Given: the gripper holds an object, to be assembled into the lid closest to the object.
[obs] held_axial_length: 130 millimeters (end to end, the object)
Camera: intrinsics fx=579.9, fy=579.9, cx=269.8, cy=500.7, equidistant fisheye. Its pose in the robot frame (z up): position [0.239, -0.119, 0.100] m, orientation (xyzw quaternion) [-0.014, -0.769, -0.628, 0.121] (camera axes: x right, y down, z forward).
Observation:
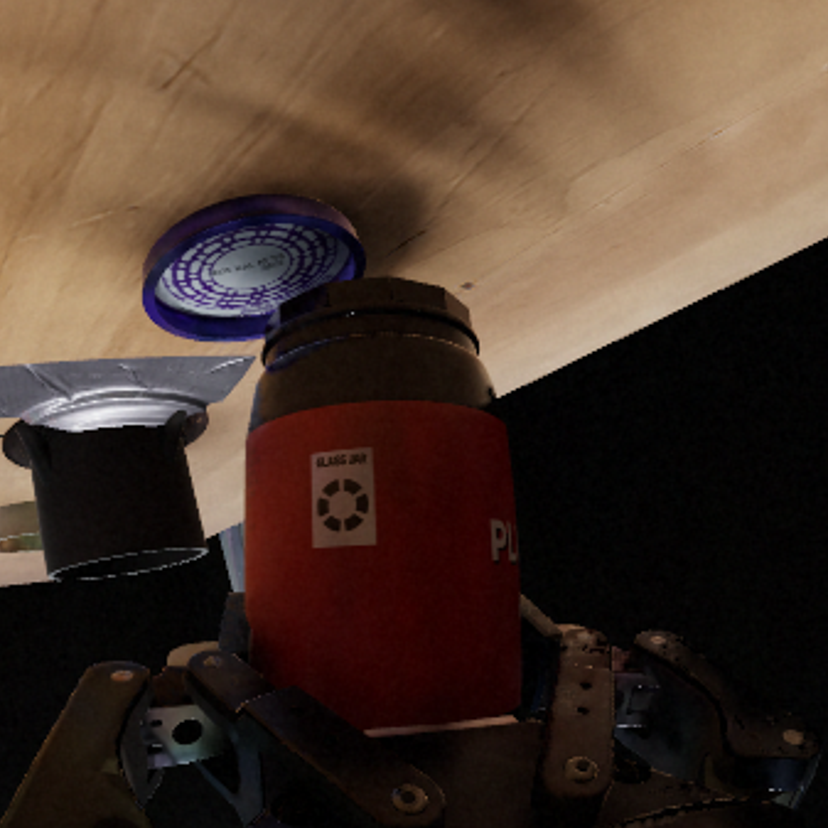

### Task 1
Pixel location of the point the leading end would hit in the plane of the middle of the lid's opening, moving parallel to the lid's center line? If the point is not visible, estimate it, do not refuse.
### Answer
(351, 274)

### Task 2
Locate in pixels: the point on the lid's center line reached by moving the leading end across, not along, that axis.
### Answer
(268, 341)

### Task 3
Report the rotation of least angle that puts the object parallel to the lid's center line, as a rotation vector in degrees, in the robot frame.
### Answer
[3, -11, 0]

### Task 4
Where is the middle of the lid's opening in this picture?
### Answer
(255, 287)

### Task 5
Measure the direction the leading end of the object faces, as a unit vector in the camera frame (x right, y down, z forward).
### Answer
[-0.01, -0.99, 0.17]

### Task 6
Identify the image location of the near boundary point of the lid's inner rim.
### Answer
(229, 231)

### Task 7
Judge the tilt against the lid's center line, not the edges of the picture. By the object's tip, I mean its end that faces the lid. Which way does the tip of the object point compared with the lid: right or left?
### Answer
Right

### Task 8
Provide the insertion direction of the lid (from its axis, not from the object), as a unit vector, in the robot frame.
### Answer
[0.00, 0.00, -1.00]

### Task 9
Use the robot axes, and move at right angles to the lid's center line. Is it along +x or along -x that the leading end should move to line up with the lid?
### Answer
+x

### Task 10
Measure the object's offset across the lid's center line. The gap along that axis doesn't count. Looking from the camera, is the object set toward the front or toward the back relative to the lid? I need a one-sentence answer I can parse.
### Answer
It is set toward the back.

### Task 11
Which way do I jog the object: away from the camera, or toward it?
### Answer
toward

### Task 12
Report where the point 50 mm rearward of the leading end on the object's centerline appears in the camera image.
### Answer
(378, 496)
